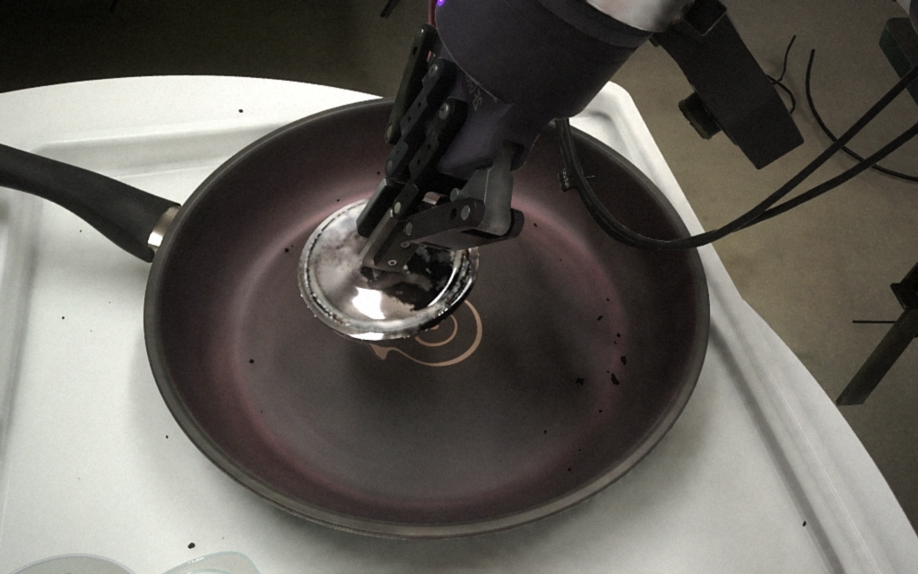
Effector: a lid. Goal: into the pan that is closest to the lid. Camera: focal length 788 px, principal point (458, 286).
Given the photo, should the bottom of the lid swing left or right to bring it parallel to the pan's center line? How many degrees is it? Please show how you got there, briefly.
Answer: Bottom at (388, 263)
10 mm back along its center line: (385, 252)
If it were straight, that would be at (387, 251)
The difference has a component of 1.8 px left
At about 1.92 px/mm, that's 1.8 / 1.92 = 0.9 mm
Its top leans asin(0.9 / 10) = 5° that way, so its bottom points right
Final answer: left, 5°
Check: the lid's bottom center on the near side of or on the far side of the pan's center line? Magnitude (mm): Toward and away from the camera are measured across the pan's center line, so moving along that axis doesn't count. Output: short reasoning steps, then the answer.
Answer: Bottom at (388, 263), pan at (430, 266)
Gap along the axis ≈ 17.1 mm
Pushed straight in, it lands at (389, 283)
Its miss has a component of 15.7 px to the near side
Scale that way ≈ 1.38 px/mm
Offset = 15.7 / 1.38 = 11.4 mm
Final answer: near side, 11.4 mm
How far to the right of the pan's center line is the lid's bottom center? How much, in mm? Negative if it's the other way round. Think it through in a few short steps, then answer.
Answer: Bottom at (388, 263), pan at (430, 266)
Gap along the axis ≈ 17.1 mm
Pushed straight in, it lands at (389, 283)
Its miss has a component of 40.8 px left
Scale that way ≈ 1.8 px/mm
Offset = 40.8 / 1.8 = 22.7 mm
Final answer: -22.7
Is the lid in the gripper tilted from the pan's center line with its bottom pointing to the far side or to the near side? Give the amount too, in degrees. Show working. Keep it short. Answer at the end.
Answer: If it were straight, the lid would be seen about 41° from end-on
It's seen about 38° from end-on
Its top leans 41 - 38 = 3° to the near side, so its bottom points to the far side
Final answer: far side, 3°
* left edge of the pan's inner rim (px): (157, 276)
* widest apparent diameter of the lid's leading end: 183 px
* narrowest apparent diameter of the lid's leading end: 144 px
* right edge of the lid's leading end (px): (479, 255)
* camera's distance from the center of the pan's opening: 44.3 cm
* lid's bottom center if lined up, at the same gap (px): (429, 246)
